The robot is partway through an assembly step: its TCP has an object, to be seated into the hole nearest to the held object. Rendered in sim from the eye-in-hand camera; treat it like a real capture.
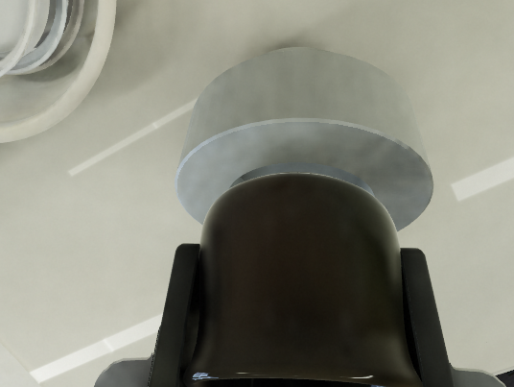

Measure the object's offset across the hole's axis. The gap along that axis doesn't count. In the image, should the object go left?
No
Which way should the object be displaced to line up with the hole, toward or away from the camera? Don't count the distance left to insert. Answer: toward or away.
away
